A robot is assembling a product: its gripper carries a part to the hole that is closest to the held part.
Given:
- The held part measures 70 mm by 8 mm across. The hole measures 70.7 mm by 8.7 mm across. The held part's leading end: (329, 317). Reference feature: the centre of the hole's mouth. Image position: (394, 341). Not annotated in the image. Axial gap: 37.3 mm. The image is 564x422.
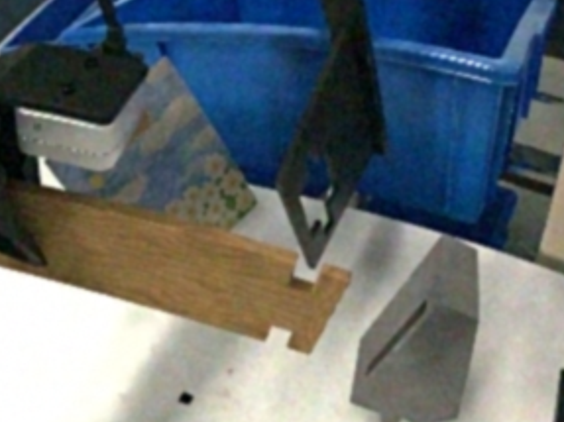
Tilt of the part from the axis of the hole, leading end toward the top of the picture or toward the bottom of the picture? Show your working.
Leading end at (329, 317)
50 mm back along its center line: (235, 287)
If it were straight, that would be at (236, 283)
The difference has a component of 4.3 px toward the bottom of the picture
At about 1.97 px/mm, that's 4.3 / 1.97 = 2.2 mm
Its rear end leans asin(2.2 / 50) = 3° that way, so its leading end points toward the top of the picture
Answer: Up
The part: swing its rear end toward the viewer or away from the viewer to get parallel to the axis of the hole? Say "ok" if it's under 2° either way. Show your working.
If it were straight, the part would be seen about 79° from end-on
It's seen about 82° from end-on
Its rear end leans 82 - 79 = 3° away from the viewer, so its leading end points toward the viewer
Answer: Toward
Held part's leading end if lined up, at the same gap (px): (329, 316)
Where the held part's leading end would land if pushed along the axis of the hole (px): (394, 342)
